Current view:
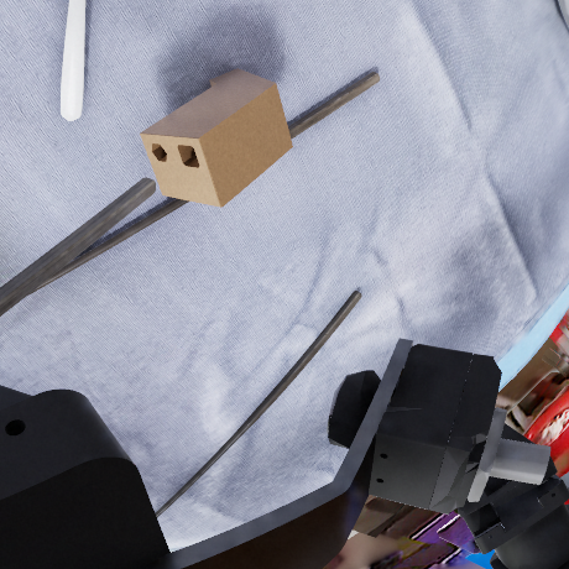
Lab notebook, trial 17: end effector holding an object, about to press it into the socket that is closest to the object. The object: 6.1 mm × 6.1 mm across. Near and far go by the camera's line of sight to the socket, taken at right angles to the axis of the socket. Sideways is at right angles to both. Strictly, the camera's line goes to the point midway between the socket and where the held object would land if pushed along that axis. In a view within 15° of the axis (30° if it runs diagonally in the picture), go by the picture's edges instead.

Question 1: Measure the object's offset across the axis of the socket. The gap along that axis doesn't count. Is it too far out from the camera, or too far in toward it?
Too far in toward the camera, 6.6 mm.
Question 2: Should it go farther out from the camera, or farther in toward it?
Farther out from the camera, 6.6 mm.
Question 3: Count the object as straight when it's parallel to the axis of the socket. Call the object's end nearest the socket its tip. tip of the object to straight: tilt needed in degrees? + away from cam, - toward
-12.4°
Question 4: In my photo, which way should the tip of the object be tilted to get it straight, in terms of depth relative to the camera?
Toward the camera
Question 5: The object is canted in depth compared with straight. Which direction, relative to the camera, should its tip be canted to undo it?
Toward the camera
